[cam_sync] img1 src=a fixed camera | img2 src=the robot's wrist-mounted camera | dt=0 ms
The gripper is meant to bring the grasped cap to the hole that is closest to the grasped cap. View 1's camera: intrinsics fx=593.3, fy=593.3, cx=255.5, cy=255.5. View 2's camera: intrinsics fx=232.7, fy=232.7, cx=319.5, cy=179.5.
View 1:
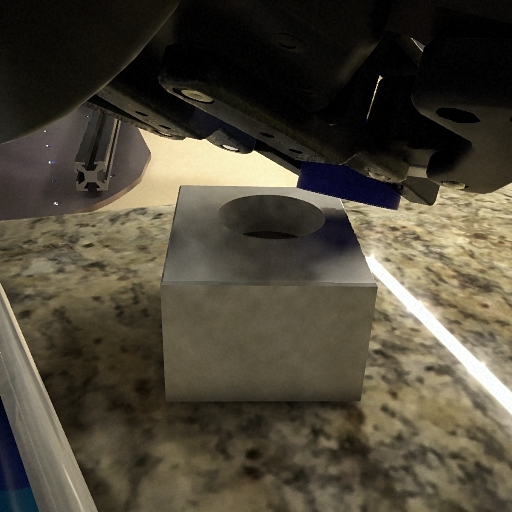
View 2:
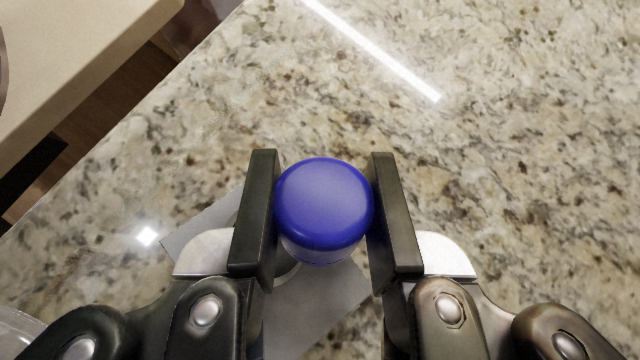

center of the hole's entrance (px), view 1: (271, 215)
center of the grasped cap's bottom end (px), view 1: (346, 199)
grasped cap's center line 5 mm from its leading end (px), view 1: (350, 182)
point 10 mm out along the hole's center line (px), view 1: (272, 184)
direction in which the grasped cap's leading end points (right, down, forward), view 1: [-0.22, 0.97, 0.11]
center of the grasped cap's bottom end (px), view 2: (320, 223)
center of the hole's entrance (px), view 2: (264, 243)
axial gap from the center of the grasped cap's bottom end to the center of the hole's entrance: 8.3 mm
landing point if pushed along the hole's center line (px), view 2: (318, 223)
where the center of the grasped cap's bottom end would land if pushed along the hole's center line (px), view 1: (343, 225)

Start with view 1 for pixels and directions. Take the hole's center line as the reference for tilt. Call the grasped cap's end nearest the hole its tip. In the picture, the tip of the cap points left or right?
left

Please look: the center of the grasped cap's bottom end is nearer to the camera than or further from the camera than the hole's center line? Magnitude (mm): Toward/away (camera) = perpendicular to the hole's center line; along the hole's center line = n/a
3.3 mm nearer

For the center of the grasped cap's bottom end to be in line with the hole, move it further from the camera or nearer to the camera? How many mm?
3.3 mm further

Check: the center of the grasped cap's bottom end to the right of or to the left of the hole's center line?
right

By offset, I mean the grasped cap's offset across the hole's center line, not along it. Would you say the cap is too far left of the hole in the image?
No

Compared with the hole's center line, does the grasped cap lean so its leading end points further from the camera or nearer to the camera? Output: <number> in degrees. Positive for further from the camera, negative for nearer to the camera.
-22.2

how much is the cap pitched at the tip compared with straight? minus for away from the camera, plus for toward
+22.2°

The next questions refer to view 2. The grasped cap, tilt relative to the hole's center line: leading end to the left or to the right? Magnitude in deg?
2.7 deg right
